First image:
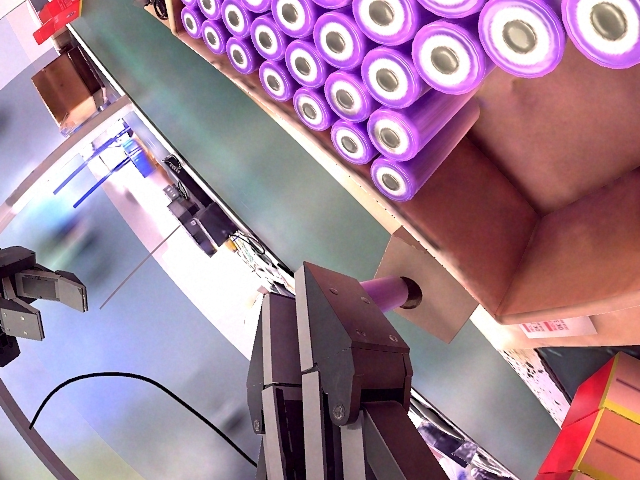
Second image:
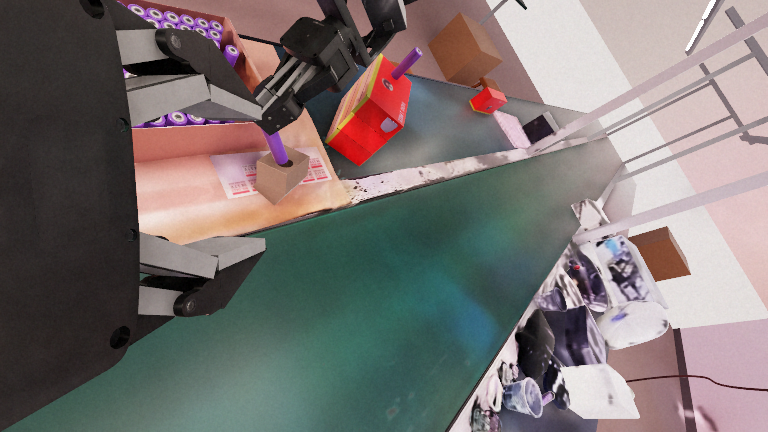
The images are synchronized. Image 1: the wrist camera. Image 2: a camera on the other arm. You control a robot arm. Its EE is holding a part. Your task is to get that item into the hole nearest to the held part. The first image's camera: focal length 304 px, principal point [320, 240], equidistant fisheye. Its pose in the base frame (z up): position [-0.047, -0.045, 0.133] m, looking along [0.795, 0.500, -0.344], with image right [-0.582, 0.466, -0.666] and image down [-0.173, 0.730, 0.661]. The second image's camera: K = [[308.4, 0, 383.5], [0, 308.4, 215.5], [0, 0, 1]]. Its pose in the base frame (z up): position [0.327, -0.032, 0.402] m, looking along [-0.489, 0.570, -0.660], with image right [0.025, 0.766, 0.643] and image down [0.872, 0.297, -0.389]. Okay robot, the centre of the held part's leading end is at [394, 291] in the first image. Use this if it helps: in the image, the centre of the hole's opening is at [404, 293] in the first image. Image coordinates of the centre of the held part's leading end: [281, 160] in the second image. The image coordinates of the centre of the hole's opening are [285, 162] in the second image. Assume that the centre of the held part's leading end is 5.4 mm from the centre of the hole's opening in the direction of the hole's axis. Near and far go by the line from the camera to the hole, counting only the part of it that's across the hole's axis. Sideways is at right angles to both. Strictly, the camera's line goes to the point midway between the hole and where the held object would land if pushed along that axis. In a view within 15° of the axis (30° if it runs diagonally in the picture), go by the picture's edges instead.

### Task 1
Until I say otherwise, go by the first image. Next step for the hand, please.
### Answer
Swing the part's back end 16° right and 14° away from the camera, pivoting on its leading end. Move the part 5.3 mm right. Then guide it straight in.
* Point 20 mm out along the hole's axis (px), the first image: [390, 312]
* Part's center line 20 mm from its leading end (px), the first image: [376, 297]
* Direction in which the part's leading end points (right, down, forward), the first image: [0.67, -0.01, 0.74]
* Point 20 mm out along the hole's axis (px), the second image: [286, 150]
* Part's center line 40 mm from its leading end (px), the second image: [271, 135]
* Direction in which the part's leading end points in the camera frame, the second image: [0.07, 0.65, 0.76]
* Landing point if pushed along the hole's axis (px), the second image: [281, 163]
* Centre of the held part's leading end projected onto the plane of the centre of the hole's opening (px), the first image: [398, 286]
